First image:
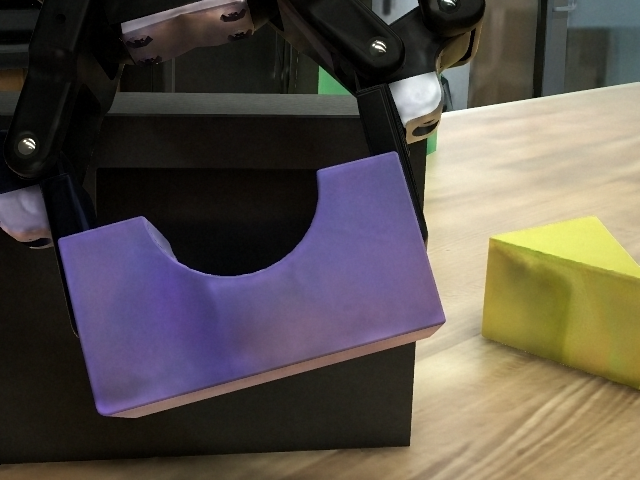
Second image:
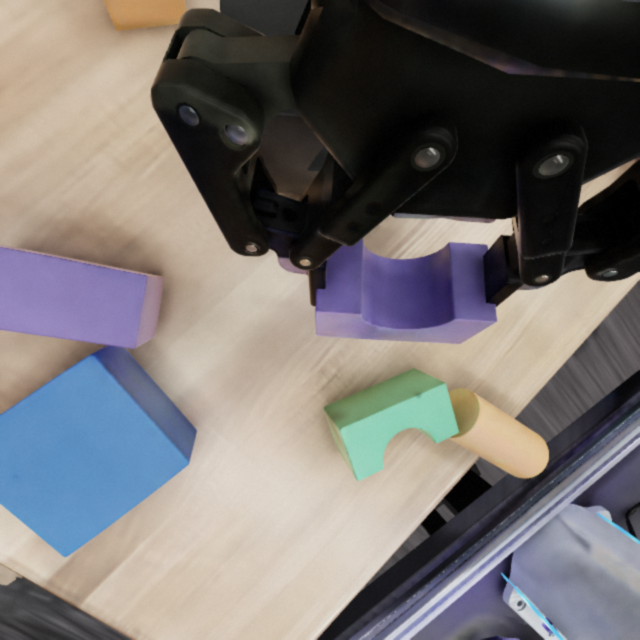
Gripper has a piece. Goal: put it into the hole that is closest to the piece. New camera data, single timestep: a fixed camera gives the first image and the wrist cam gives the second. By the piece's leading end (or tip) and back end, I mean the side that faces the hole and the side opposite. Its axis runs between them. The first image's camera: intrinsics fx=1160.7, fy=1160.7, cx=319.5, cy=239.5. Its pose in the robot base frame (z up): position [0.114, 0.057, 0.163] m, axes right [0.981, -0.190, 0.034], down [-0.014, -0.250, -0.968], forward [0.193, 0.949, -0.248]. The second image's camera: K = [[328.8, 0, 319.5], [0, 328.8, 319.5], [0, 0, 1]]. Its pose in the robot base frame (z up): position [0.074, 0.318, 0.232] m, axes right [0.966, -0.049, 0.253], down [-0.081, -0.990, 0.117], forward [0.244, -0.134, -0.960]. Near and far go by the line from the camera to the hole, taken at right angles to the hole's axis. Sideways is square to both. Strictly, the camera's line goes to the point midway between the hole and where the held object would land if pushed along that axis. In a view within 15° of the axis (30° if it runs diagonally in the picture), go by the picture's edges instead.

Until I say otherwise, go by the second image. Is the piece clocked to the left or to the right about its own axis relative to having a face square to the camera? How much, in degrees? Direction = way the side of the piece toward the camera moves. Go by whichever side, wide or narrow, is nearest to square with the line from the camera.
Right, 12 degrees

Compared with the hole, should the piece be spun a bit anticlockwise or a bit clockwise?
clockwise

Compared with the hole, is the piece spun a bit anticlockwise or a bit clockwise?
anticlockwise

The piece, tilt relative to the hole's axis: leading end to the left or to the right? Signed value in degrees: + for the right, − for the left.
0

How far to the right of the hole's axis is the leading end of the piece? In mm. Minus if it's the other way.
0

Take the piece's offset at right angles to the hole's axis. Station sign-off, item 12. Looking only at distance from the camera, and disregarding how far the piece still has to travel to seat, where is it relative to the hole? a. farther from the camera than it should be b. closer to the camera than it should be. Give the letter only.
a

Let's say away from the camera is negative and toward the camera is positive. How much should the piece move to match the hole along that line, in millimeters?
+4 mm

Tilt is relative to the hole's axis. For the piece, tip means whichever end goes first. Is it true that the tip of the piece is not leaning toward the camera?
Yes

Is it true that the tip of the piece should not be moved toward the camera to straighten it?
No

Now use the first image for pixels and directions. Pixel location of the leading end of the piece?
(260,299)

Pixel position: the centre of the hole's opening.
(234,238)

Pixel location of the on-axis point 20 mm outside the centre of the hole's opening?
(242,257)

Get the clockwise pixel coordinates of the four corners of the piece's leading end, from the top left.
(90,262), (388,181), (432,336), (128,420)

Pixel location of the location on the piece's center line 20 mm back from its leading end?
(253,290)

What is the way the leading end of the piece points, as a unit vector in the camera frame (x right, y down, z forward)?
[0.03, 0.15, 0.99]

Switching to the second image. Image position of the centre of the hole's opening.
(394,160)

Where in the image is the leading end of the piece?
(394,259)

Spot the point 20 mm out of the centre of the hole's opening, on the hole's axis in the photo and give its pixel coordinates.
(394,204)

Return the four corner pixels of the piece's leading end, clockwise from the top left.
(318,233), (489,242), (455,280), (319,273)

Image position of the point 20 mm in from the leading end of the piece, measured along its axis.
(394,296)

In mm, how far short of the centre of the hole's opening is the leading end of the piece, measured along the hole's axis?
46 mm

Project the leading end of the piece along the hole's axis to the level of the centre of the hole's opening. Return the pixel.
(393,163)

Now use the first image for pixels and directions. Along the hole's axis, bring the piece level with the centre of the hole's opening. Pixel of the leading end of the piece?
(239,250)

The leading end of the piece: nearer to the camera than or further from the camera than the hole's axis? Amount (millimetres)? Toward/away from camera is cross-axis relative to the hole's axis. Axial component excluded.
Further, 4 mm
